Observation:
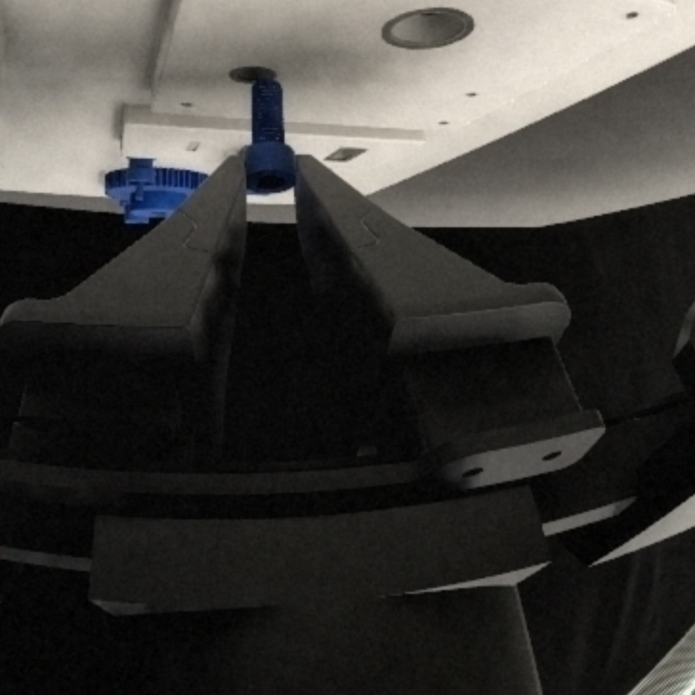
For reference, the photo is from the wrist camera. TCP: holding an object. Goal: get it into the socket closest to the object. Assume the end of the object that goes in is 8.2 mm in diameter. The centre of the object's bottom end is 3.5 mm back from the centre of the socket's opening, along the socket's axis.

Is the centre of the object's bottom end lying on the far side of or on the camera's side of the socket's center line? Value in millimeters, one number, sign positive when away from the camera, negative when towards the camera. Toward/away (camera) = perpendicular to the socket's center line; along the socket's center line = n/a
0.1
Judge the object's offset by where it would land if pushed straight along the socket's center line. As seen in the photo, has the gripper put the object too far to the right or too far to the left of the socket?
It has put it too far to the right.
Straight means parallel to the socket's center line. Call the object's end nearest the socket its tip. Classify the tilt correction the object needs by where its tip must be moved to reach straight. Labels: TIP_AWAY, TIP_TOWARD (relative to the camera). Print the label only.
TIP_TOWARD
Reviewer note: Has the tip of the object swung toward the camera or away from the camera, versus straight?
The tip has swung 17° away from the camera.
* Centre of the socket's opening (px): (252, 75)
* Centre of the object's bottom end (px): (266, 87)
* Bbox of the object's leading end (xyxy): [251, 78, 282, 96]
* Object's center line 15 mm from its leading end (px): (268, 136)
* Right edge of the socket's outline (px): (269, 75)
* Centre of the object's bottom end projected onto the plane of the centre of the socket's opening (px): (266, 75)
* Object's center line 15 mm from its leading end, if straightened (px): (267, 142)
